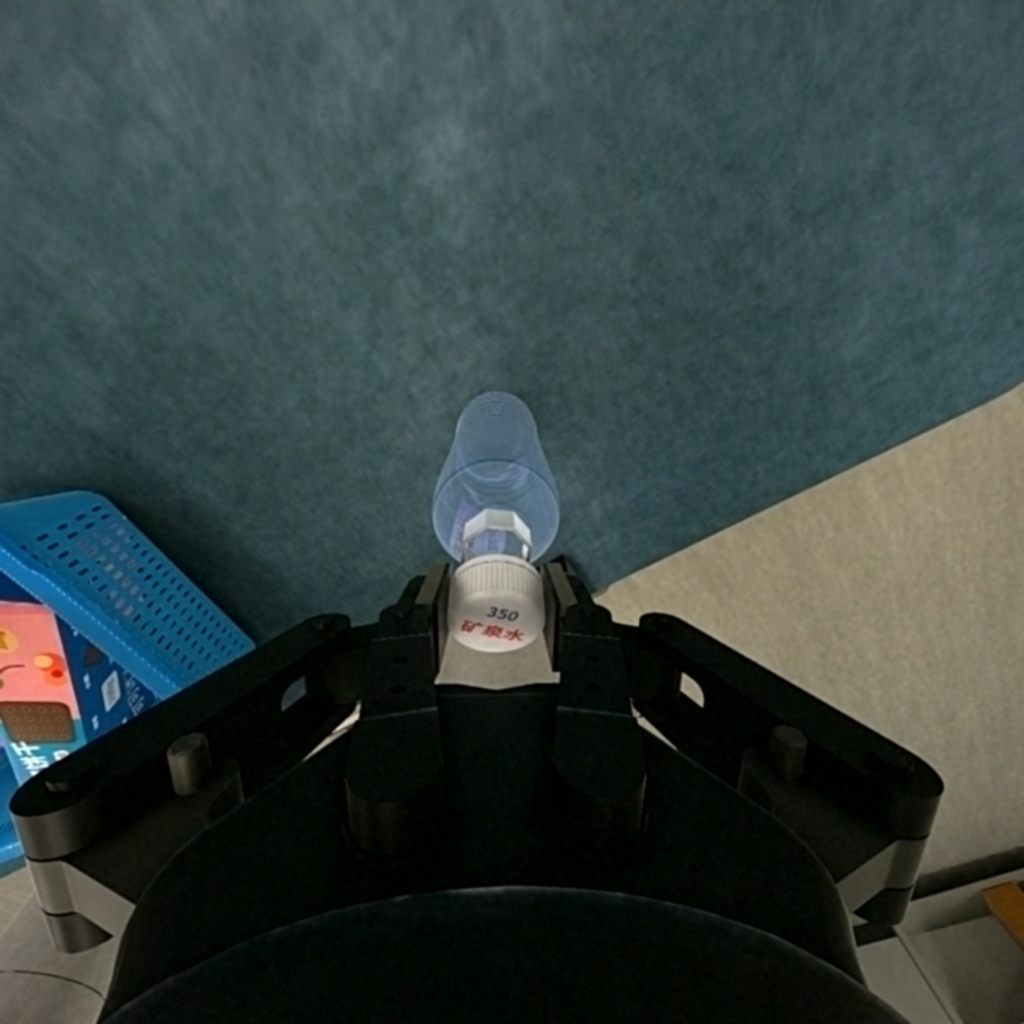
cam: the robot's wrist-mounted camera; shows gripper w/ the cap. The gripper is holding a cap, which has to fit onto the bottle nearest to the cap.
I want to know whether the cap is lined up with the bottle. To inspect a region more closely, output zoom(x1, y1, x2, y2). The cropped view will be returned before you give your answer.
zoom(410, 510, 560, 660)
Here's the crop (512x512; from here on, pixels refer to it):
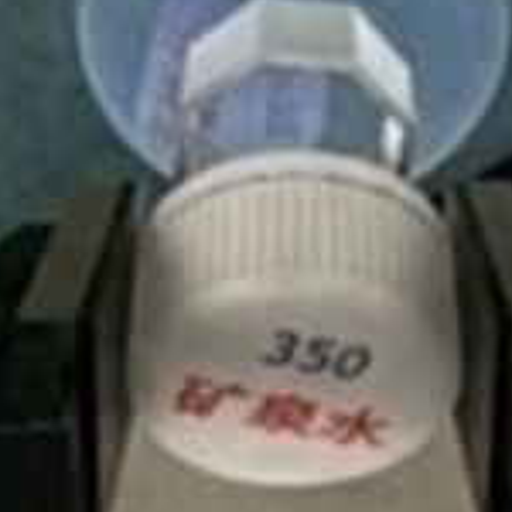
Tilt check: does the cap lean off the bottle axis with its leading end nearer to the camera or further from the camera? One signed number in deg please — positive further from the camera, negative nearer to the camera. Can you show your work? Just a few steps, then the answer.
If it were straight, the cap would be seen about 37° from end-on
It's seen about 49° from end-on
Its rear end leans 49 - 37 = 12° further from the camera, so its leading end points nearer to the camera
Answer: -12
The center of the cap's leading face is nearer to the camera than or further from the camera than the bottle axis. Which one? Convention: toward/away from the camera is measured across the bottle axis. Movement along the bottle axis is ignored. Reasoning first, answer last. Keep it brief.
Leading end at (294, 261), bottle at (294, 157)
Gap along the axis ≈ 10.0 mm
Pushed straight on, it lands at (295, 207)
Its miss has a component of 50.0 px further from the camera
Scale that way ≈ 7.57 px/mm
Offset = 50.0 / 7.57 = 6.6 mm
Answer: further
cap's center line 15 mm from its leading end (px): (294, 379)
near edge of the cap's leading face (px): (295, 149)
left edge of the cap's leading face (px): (137, 262)
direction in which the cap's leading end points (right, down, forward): [-0.03, -0.62, 0.78]
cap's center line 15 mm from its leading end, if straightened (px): (294, 356)
